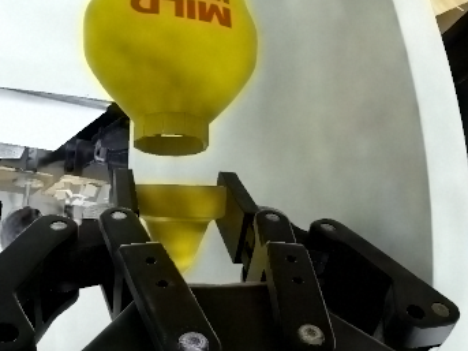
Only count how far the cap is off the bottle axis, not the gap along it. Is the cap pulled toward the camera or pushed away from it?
pulled
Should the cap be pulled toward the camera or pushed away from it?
pushed
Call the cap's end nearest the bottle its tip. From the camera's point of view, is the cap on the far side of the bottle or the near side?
The near side
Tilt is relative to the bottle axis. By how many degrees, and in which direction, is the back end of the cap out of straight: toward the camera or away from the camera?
11°, away from the camera
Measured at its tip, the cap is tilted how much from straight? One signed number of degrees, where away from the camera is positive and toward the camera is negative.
-11°
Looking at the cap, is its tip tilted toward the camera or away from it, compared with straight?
toward
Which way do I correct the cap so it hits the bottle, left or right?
left
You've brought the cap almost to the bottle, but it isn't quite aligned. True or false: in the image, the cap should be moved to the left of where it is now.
True
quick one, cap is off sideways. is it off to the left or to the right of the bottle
to the right
